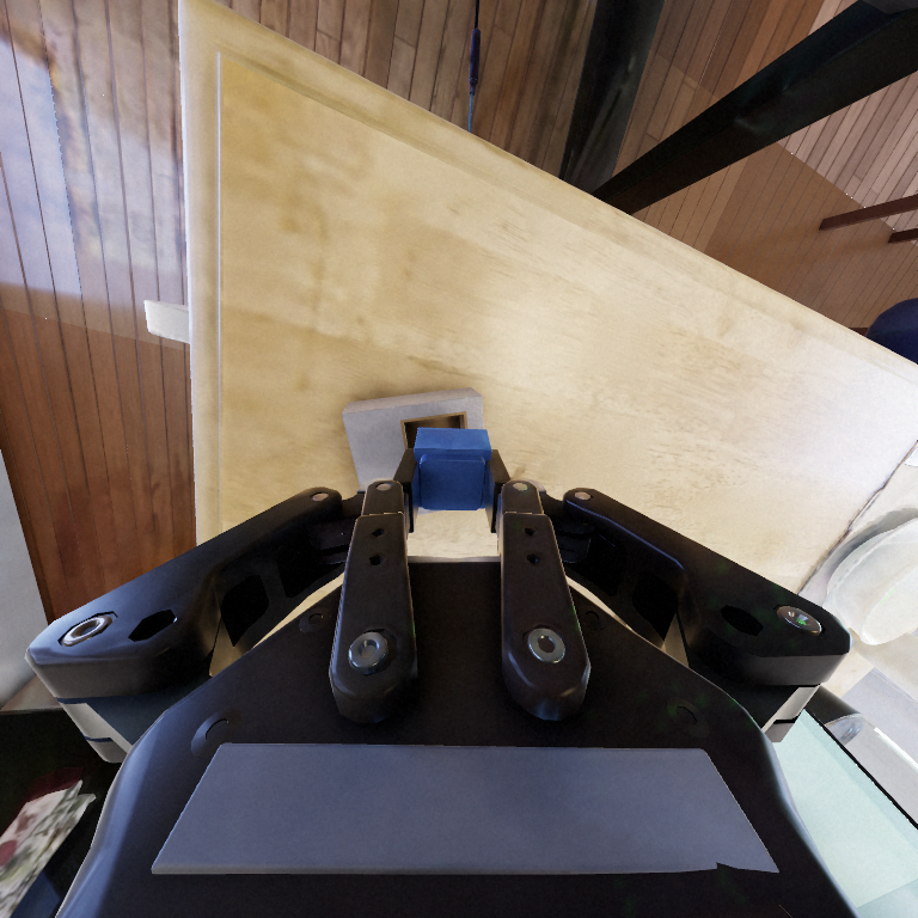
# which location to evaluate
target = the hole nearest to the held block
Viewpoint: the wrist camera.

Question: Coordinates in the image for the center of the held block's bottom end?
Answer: (451, 457)
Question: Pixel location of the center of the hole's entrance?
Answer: (437, 446)
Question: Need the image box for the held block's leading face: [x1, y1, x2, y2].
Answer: [418, 427, 487, 484]
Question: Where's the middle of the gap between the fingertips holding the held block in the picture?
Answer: (451, 467)
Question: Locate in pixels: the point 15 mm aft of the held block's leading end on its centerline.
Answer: (451, 475)
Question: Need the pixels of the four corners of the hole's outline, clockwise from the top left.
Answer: (403, 422), (463, 414), (468, 468), (412, 477)
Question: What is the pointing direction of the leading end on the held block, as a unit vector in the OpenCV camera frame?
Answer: [-0.02, -0.53, 0.85]
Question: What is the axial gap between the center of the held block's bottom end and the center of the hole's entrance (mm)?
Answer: 25.4 mm
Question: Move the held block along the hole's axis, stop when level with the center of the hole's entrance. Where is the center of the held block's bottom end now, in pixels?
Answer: (443, 440)
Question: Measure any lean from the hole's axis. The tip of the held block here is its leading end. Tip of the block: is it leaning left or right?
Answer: Right.
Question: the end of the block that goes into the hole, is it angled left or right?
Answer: right
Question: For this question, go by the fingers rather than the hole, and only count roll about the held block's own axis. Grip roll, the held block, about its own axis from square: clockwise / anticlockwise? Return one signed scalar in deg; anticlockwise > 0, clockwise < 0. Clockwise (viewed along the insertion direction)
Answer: -1.7
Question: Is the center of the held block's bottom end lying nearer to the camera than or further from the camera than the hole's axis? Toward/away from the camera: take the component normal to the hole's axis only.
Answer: nearer
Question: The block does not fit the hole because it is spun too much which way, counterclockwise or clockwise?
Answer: clockwise
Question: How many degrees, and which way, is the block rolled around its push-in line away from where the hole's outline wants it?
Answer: 6.8° clockwise.
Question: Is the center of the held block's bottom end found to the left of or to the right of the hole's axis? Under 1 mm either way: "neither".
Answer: right
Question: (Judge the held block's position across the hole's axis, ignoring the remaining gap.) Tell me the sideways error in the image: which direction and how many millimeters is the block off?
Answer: Right, 4.7 mm
